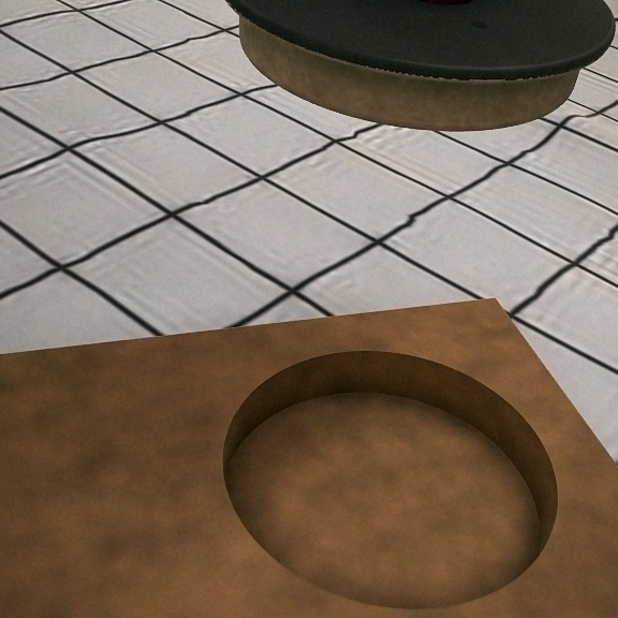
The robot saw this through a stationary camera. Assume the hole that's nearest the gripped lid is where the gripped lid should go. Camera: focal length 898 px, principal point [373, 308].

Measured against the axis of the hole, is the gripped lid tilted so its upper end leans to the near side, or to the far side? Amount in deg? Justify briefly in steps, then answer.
If it were straight, the gripped lid would be seen about 69° from end-on
It's seen about 68° from end-on
Its upper end leans 69 - 68 = 1° to the near side, so its leading end points to the far side
Final answer: near side, 1°
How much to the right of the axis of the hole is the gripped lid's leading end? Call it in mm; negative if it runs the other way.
-11.2
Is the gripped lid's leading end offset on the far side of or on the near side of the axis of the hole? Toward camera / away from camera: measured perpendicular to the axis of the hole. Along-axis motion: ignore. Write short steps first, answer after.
Leading end at [407, 54], hole at [392, 461]
Gap along the axis ≈ 67.2 mm
Pushed straight in, it lands at [352, 369]
Its miss has a component of 81.7 px to the far side
Scale that way ≈ 3.6 px/mm
Offset = 81.7 / 3.6 = 22.7 mm
Final answer: far side
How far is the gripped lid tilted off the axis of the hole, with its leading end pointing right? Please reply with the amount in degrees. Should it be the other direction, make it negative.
1
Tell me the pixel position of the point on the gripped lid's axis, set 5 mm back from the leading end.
[412, 24]
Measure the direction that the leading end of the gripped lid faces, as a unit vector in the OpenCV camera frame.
[-0.13, 0.78, 0.62]
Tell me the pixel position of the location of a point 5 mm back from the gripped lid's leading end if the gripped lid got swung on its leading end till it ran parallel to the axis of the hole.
[413, 24]
